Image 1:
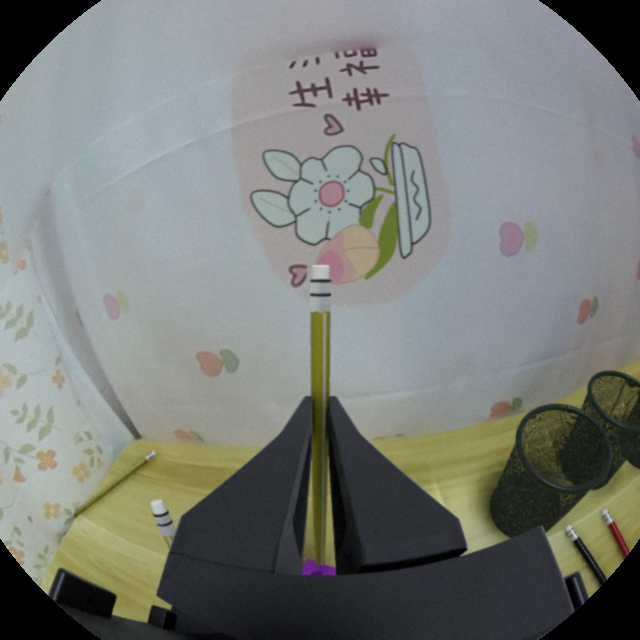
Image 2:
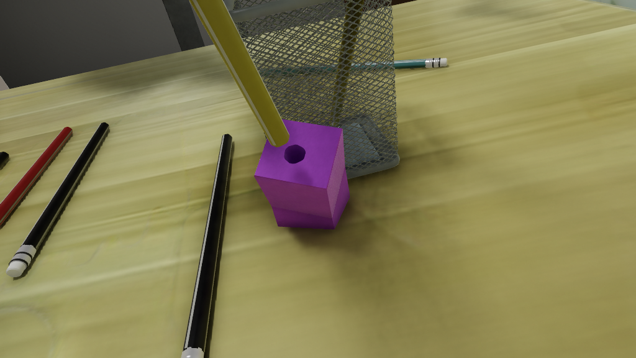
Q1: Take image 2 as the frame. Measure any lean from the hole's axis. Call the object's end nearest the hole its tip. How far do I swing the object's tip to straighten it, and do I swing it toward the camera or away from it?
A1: 16°, away from the camera
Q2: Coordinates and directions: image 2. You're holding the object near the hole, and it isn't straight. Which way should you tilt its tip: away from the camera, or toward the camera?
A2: away
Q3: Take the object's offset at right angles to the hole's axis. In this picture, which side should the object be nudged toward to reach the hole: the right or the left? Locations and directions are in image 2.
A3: It should be nudged toward the right.
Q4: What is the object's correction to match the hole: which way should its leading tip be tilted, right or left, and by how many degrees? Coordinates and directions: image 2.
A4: Left, 7 degrees
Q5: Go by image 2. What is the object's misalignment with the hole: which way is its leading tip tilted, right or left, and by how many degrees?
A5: Right, 7 degrees
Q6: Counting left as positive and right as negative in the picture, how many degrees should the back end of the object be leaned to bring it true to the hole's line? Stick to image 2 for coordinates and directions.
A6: -7°
